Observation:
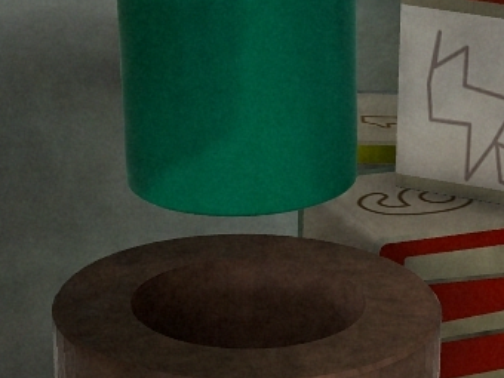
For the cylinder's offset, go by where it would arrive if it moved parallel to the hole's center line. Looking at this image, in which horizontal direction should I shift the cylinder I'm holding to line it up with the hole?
To the right.

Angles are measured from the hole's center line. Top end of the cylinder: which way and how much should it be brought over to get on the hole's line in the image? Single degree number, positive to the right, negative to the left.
2°
